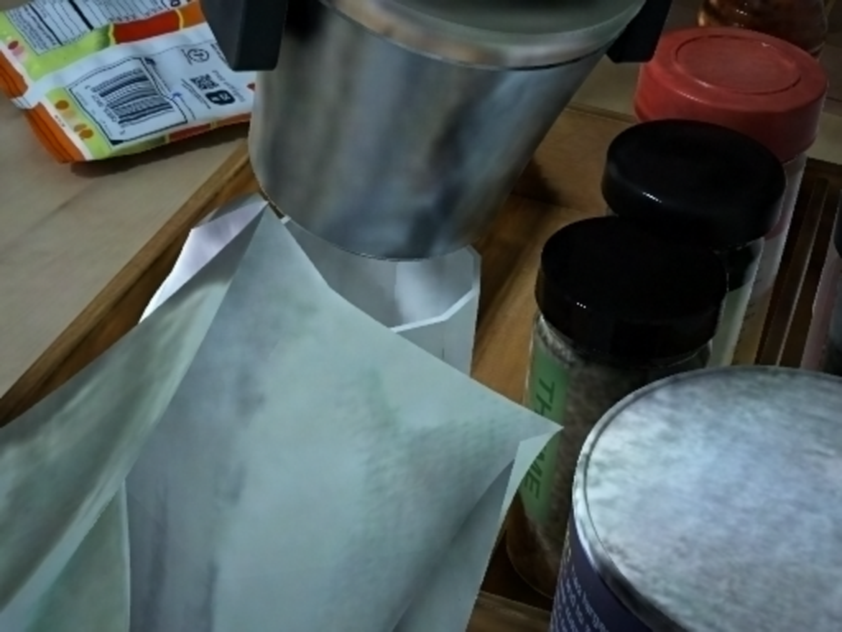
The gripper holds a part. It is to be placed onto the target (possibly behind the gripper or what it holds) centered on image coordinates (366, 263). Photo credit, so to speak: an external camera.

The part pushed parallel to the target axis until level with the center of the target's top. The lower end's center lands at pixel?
x=372, y=218
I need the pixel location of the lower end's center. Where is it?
x=376, y=166
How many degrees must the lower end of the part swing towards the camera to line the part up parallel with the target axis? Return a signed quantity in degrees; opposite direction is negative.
12
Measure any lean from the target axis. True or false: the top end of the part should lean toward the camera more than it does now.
False
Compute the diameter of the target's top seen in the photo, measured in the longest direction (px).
231 px
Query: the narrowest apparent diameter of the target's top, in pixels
130 px
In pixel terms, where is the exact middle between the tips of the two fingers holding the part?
x=422, y=64
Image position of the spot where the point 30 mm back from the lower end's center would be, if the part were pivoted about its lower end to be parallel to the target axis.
x=386, y=18
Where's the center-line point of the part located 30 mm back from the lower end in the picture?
x=418, y=42
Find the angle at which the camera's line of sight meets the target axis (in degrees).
56 deg
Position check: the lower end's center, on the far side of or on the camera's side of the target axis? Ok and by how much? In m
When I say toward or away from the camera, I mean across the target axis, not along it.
Far side, 0.0151 m
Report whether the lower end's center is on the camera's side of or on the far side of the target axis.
Far side
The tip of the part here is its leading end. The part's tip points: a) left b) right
a
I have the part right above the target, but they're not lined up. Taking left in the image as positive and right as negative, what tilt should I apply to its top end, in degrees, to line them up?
11°
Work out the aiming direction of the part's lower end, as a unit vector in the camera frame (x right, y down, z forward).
[-0.26, 0.64, 0.72]
